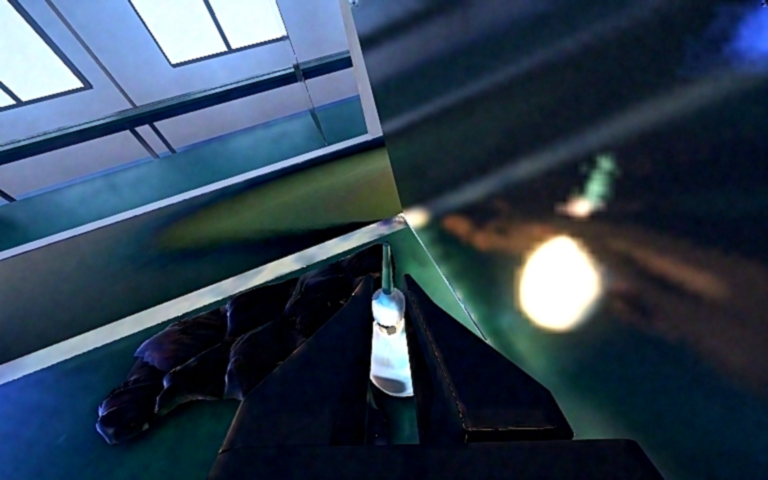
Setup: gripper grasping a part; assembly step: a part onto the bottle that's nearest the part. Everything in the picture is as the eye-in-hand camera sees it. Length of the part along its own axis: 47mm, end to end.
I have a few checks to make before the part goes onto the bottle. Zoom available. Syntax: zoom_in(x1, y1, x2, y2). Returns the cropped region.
zoom_in(320, 230, 420, 330)
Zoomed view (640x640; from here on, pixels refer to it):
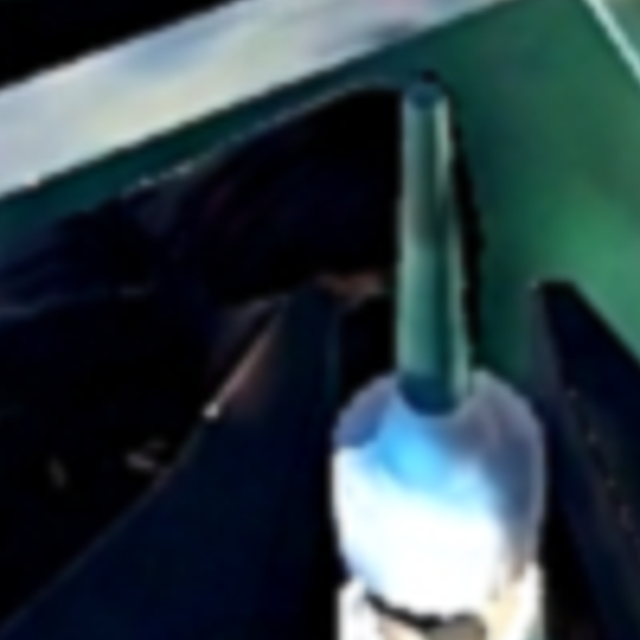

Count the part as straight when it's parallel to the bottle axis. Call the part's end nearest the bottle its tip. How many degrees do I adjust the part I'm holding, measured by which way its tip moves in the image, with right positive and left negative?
8°

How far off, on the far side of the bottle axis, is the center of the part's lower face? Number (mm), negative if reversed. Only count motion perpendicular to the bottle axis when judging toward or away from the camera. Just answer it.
-0.5

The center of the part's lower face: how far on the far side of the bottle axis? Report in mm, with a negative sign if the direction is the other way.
-0.5

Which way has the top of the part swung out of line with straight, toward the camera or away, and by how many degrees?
Toward the camera, 3°

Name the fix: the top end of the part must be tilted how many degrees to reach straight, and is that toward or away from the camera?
3 degrees away from the camera
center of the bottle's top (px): (430, 557)
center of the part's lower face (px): (439, 519)
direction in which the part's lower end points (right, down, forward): [0.03, 0.72, 0.69]
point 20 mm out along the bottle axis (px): (381, 418)
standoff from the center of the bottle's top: 5.6 mm
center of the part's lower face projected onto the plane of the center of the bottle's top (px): (451, 555)
